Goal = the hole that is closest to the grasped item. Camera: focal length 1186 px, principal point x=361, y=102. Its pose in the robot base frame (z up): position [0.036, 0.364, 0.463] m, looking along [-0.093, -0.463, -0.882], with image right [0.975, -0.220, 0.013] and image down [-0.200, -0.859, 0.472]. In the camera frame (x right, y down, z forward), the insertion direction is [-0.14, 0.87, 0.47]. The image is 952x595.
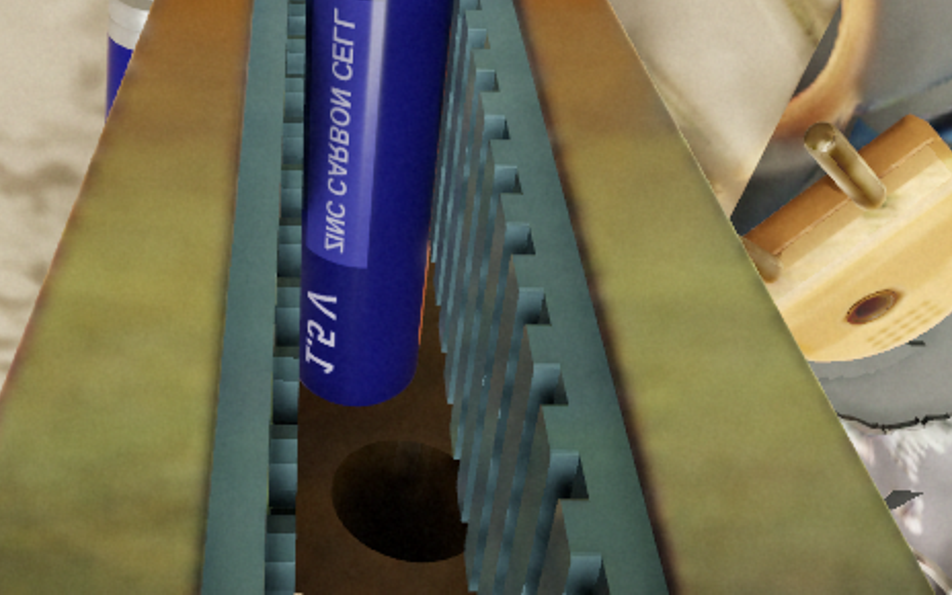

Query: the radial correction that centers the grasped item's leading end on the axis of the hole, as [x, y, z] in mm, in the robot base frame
[5.0, -1.9, 7.4]

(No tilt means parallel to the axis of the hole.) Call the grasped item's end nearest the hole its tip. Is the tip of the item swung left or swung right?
It's swung right.

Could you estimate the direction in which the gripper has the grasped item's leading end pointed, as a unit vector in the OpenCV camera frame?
[-0.05, 0.83, 0.56]

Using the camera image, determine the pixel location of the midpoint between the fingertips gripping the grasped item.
x=371, y=91

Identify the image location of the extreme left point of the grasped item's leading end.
x=293, y=352

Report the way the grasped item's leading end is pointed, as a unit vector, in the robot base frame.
[-0.26, -0.96, -0.11]

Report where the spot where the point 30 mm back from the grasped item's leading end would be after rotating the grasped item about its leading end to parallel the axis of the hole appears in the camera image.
x=414, y=31

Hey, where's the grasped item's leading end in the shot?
x=354, y=362

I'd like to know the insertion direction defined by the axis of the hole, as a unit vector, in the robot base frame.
[-0.36, -0.93, 0.00]

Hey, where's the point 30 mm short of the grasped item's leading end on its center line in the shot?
x=374, y=50

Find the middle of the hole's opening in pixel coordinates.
x=409, y=497

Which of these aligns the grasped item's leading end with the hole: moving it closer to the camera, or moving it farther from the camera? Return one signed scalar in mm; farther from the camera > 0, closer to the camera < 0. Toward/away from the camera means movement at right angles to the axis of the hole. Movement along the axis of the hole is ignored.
-6

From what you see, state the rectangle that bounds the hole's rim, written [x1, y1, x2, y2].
[331, 440, 487, 562]

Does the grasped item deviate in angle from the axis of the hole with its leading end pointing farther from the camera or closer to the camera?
Farther

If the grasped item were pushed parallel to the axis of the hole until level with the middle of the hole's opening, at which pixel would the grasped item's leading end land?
x=343, y=425
